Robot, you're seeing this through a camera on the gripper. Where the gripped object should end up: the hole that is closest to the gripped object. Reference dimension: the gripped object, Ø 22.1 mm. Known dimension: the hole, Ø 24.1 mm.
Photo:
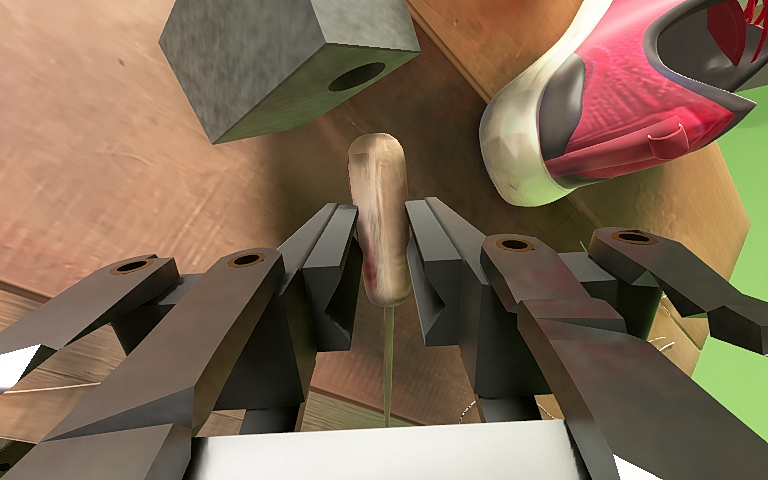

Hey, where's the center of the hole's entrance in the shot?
(356, 77)

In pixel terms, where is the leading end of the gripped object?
(373, 133)

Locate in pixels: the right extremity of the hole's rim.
(385, 65)

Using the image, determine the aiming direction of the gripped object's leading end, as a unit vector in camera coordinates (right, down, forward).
[-0.09, -0.94, -0.33]

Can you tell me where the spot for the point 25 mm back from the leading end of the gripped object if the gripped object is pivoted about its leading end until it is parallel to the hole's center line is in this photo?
(396, 198)

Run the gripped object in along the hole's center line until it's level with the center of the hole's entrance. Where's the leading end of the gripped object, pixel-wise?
(349, 67)

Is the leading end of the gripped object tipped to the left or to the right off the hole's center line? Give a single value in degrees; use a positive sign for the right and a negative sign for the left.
15

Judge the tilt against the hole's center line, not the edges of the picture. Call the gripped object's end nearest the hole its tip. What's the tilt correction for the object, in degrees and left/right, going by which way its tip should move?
15° left

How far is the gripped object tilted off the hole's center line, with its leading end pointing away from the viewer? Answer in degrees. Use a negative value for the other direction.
-2

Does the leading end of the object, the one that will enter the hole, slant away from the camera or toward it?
toward

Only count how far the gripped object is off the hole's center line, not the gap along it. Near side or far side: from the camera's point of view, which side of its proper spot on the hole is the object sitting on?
Near side

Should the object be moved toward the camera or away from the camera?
away from the camera

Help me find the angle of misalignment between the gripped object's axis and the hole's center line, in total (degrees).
15
